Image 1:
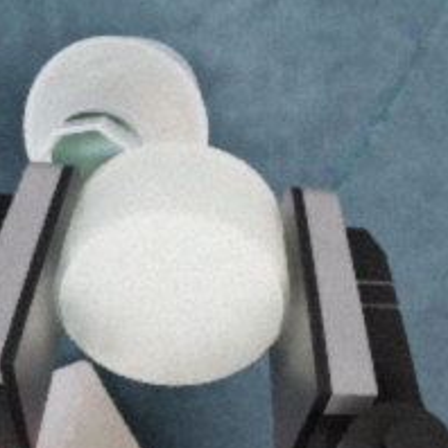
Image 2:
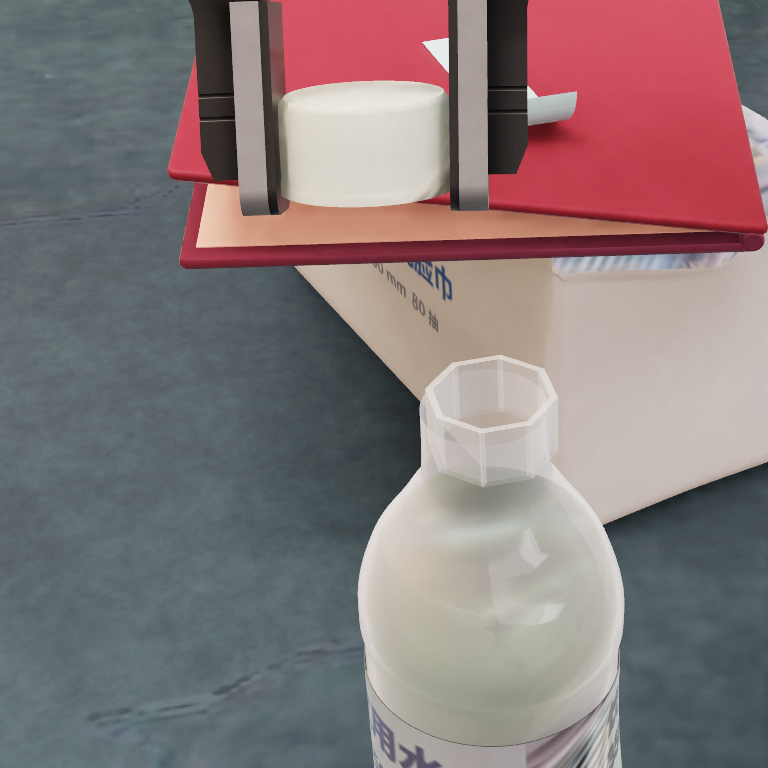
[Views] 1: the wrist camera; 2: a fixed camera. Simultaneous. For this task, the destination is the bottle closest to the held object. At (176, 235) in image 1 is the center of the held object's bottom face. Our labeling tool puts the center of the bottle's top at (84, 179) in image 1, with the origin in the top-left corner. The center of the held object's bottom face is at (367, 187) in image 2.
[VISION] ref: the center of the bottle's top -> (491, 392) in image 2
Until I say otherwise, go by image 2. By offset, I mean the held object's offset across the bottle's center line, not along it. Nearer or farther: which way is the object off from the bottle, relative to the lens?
Nearer

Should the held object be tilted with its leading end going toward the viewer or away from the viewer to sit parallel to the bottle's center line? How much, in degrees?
away, 18 degrees

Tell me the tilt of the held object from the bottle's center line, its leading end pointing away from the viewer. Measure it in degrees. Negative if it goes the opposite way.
-18
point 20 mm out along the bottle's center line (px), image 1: (69, 200)
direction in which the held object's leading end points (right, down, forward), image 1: [0.04, -0.48, 0.88]
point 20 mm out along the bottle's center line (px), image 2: (488, 308)
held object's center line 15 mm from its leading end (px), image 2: (363, 105)
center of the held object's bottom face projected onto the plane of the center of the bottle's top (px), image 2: (383, 408)
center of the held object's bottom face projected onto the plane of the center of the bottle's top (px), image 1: (179, 168)

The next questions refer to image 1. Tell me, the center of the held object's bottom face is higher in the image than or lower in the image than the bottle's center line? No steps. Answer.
higher

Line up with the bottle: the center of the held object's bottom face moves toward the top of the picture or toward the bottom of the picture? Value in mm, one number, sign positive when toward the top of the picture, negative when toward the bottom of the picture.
-2.5
